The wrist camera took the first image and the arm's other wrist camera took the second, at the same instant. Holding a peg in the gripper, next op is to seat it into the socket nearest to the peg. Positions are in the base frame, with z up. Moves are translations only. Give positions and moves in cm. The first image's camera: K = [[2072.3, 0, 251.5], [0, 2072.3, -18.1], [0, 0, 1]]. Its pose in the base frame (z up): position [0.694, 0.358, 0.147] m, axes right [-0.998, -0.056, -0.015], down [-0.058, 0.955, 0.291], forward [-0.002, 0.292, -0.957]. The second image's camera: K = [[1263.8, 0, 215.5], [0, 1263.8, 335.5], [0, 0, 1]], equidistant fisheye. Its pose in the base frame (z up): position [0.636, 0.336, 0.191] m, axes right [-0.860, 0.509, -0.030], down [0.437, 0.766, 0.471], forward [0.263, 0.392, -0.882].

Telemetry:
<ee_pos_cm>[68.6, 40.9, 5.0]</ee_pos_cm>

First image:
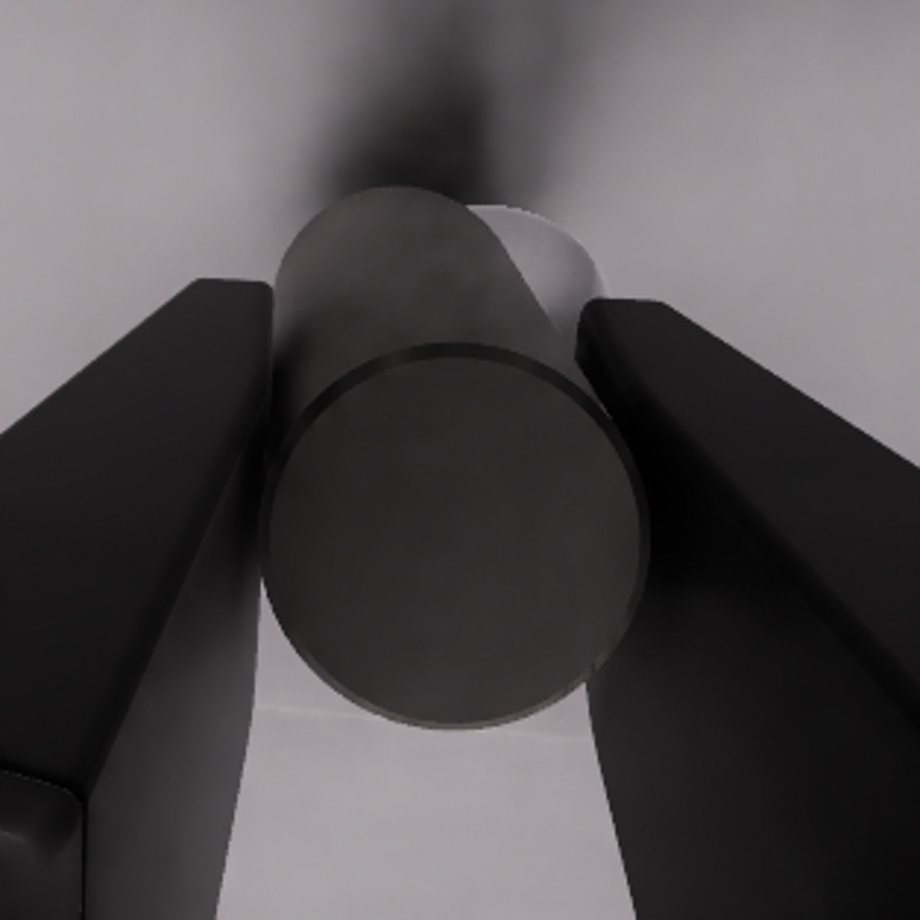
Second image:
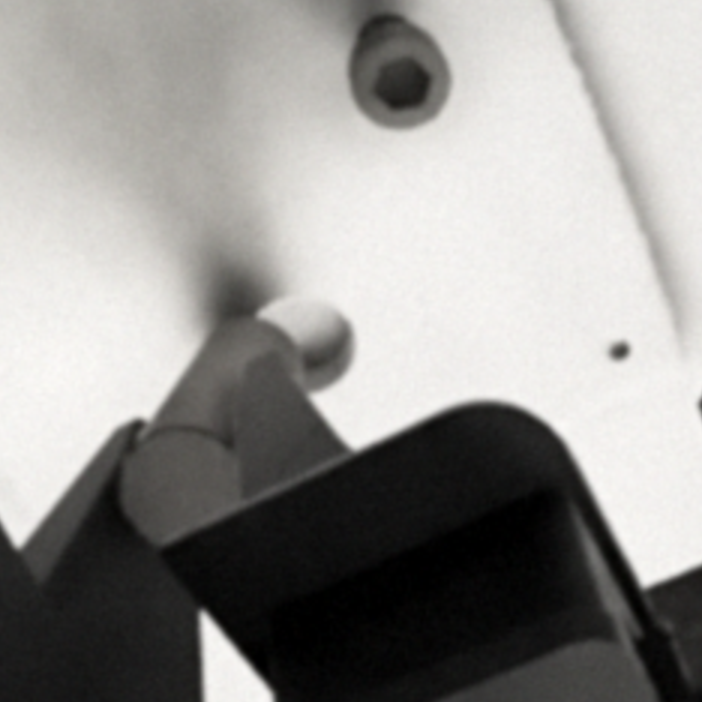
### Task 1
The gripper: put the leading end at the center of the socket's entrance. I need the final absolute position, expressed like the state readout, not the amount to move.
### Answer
[67.9, 41.3, 4.3]

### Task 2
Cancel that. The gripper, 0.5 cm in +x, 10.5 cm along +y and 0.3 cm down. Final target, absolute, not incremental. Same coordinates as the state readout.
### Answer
[69.1, 51.4, 4.7]
